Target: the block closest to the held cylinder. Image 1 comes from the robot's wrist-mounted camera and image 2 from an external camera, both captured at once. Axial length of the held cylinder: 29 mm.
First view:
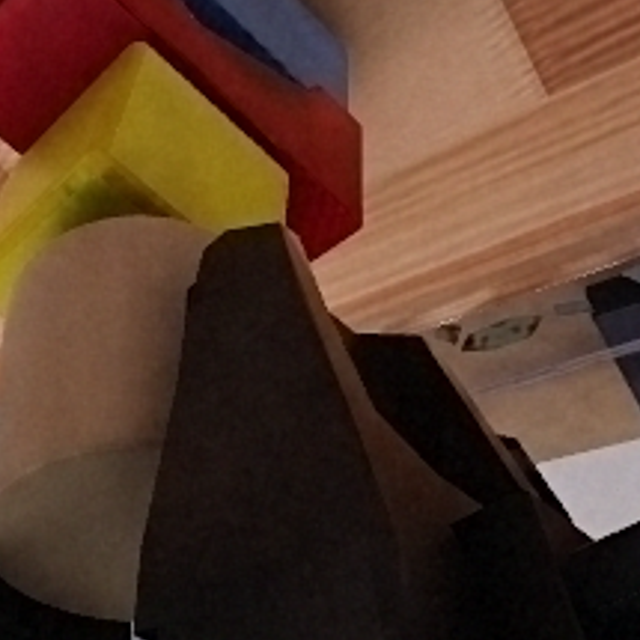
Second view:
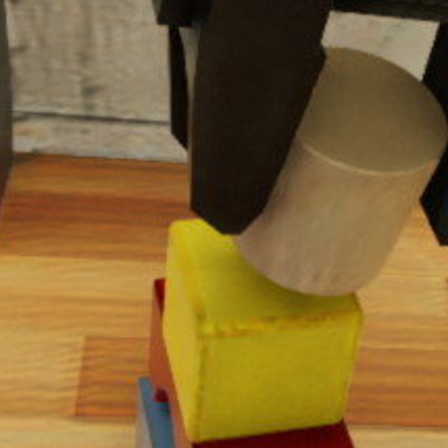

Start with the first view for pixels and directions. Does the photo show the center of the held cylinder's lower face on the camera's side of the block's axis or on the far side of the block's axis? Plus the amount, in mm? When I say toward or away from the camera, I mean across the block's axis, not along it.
5.7 mm to the camera's side
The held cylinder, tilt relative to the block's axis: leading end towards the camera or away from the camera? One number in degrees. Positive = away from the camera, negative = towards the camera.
3
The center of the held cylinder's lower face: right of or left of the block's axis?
Right
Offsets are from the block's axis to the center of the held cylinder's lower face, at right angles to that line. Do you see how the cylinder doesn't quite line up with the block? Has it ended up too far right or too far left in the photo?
It's ended up too far right.
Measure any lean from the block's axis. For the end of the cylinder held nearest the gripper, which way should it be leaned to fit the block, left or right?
left
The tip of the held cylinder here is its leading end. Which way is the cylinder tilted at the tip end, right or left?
Left
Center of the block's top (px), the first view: [109, 301]
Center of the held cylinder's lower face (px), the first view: [138, 318]
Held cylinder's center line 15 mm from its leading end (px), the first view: [140, 423]
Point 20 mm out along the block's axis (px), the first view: [71, 428]
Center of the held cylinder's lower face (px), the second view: [307, 231]
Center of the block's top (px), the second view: [264, 263]
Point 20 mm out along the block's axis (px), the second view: [276, 173]
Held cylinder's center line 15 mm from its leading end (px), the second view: [333, 170]
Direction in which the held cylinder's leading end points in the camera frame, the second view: [-0.31, 0.66, 0.68]
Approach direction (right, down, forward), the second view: [-0.15, 0.76, 0.64]
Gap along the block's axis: 7.3 mm
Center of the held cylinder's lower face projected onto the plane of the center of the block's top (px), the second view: [302, 262]
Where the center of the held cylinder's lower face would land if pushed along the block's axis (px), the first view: [149, 276]
